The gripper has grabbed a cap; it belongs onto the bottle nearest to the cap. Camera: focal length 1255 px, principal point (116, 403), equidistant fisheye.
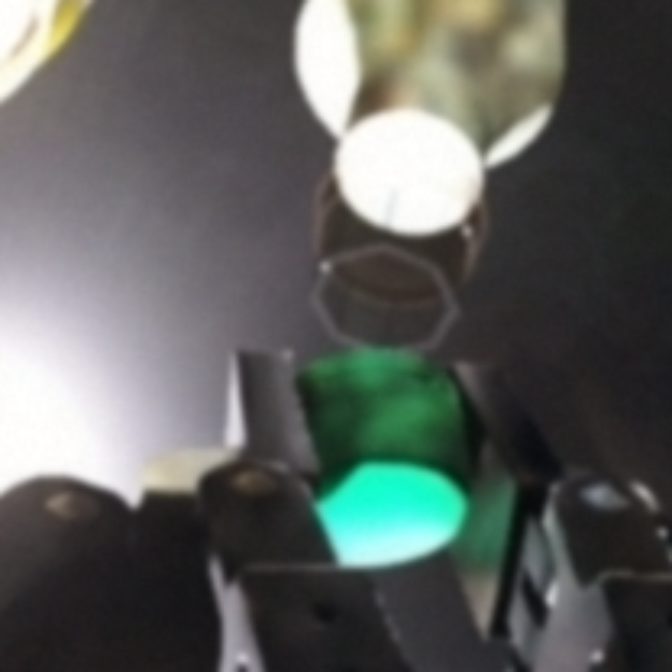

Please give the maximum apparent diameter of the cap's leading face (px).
182
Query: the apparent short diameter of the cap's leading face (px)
114
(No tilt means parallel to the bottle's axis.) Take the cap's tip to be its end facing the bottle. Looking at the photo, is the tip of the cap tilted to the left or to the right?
To the left.
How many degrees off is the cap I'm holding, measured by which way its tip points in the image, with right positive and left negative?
-13°
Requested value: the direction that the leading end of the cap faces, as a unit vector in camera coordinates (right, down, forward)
[0.05, -0.78, 0.63]
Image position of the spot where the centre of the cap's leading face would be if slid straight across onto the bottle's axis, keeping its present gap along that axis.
(372, 352)
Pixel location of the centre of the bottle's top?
(382, 302)
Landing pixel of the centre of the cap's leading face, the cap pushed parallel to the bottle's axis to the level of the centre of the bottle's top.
(377, 359)
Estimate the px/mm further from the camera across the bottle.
5.5
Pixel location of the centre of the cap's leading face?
(367, 409)
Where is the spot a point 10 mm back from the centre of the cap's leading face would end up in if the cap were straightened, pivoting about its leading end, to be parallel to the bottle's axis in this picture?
(356, 463)
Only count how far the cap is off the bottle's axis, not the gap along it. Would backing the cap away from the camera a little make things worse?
Yes
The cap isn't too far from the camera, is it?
Yes, it is.
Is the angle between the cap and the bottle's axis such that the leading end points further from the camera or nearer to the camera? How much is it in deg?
4° nearer
